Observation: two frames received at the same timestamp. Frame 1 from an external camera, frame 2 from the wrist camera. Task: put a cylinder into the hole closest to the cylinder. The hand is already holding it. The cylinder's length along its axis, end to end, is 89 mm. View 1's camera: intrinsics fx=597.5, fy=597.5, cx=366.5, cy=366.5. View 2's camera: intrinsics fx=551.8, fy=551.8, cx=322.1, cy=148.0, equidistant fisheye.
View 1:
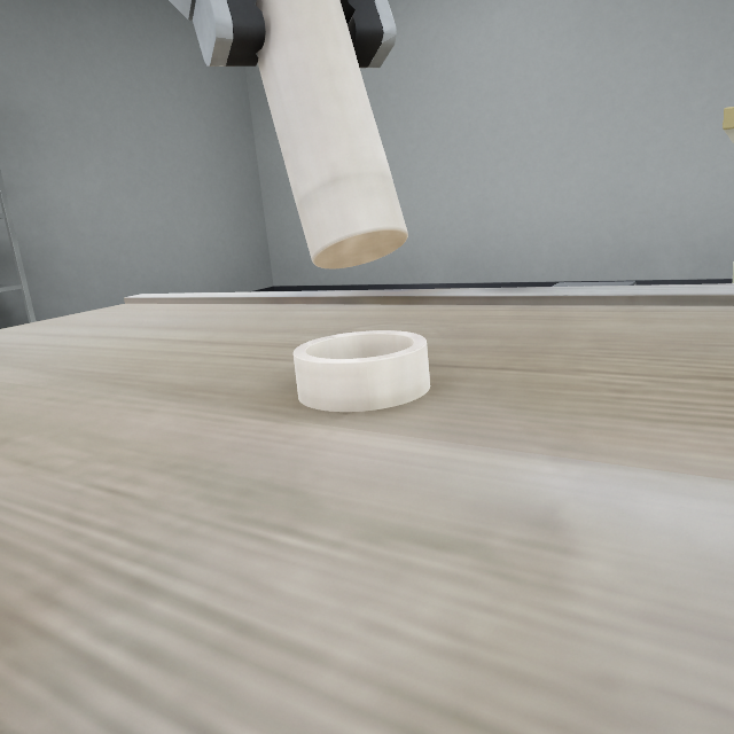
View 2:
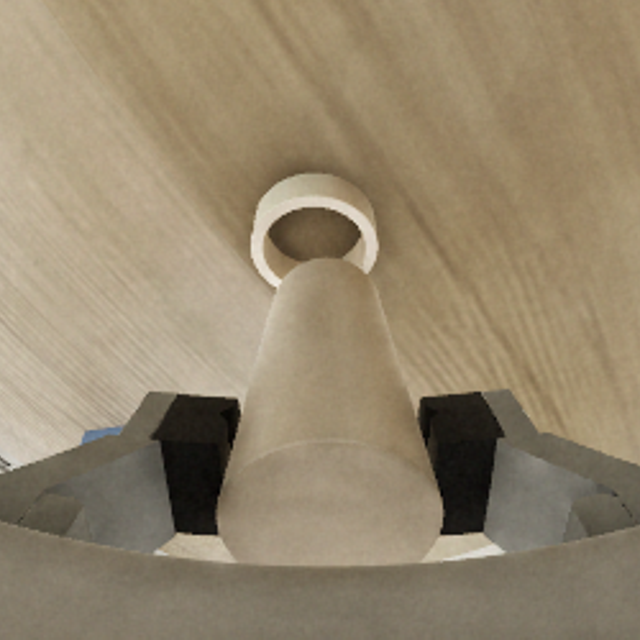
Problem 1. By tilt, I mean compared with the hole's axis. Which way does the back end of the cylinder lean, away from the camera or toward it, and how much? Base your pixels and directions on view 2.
Toward the camera, 23 degrees.
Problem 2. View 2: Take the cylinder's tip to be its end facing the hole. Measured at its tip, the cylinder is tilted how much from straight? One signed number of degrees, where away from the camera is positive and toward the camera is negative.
+23°
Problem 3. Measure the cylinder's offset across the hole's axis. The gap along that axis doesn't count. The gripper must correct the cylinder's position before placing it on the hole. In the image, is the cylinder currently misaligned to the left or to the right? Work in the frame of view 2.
To the right
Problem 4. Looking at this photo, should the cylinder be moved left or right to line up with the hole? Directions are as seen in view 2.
It should be moved left.
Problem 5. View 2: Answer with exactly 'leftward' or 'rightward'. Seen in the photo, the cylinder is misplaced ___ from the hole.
rightward
